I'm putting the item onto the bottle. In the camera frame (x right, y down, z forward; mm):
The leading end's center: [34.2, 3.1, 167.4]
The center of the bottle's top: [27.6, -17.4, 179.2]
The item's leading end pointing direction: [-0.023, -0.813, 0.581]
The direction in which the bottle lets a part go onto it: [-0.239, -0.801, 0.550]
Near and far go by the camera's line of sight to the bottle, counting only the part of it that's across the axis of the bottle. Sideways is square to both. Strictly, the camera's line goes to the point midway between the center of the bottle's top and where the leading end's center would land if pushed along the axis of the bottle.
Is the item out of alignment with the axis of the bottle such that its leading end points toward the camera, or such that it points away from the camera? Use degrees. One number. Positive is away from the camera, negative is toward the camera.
5.7
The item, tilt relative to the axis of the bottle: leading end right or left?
right
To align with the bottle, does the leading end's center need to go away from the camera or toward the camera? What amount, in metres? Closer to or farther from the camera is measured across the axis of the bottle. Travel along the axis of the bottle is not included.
0.002 m toward
